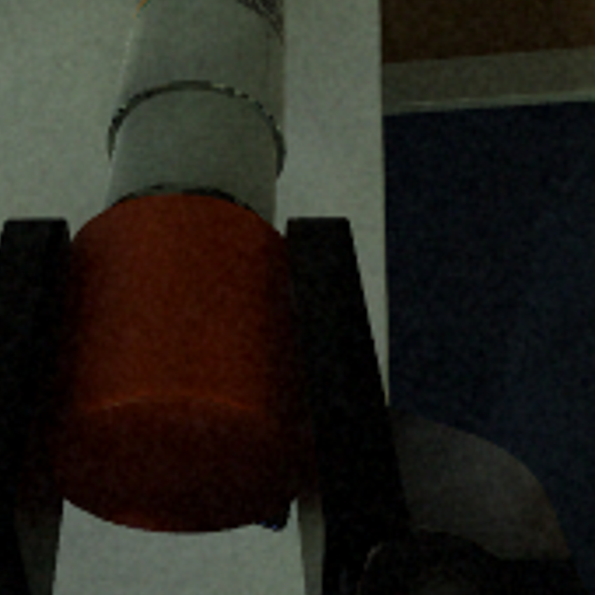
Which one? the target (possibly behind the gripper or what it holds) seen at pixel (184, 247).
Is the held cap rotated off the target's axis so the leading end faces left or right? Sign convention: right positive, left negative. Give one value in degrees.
-4

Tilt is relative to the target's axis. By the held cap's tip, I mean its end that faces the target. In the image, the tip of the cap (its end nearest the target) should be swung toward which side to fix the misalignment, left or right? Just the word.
right

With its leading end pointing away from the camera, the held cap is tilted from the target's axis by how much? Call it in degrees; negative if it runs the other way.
-1

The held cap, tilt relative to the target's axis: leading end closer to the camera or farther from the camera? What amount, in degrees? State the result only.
1° closer

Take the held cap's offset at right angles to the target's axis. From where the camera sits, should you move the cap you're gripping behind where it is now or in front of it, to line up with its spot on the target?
Behind

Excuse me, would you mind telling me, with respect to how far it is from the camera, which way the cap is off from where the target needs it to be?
Too near the camera

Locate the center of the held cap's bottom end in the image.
[179, 272]

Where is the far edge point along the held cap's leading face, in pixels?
[172, 341]

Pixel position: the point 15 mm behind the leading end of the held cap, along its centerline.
[176, 383]

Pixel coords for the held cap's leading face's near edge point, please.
[188, 192]

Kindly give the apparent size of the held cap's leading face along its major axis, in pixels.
232

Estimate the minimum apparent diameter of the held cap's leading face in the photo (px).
149

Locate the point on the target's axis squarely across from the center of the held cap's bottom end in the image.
[176, 319]

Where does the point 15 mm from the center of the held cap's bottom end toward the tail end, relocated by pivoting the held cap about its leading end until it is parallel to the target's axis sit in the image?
[167, 380]

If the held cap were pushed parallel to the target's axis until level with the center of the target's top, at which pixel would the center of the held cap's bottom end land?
[187, 200]

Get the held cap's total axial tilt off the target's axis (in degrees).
4
